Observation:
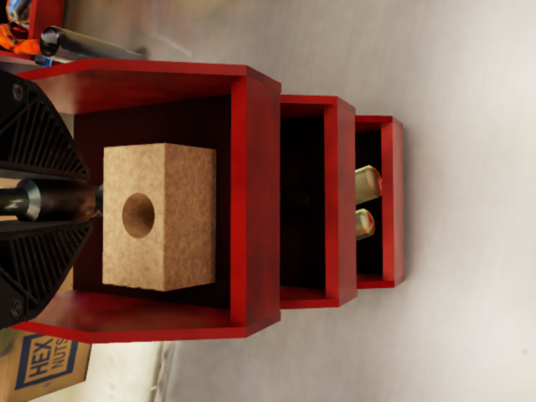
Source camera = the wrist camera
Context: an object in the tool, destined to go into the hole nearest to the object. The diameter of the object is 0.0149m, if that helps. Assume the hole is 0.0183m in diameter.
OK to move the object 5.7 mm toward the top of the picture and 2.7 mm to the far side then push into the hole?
No. That move goes the wrong way. Shift the object 5.7 mm toward the bottom of the picture and 2.7 mm to the far side. Then push it straight in.
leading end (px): (81, 200)
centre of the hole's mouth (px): (138, 215)
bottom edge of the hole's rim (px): (138, 238)
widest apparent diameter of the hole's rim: 46 px
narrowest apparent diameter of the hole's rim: 32 px
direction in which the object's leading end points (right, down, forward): [0.54, -0.01, 0.84]
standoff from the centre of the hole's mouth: 29.7 mm
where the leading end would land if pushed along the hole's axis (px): (142, 201)
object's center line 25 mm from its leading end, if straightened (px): (16, 200)
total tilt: 1 degree
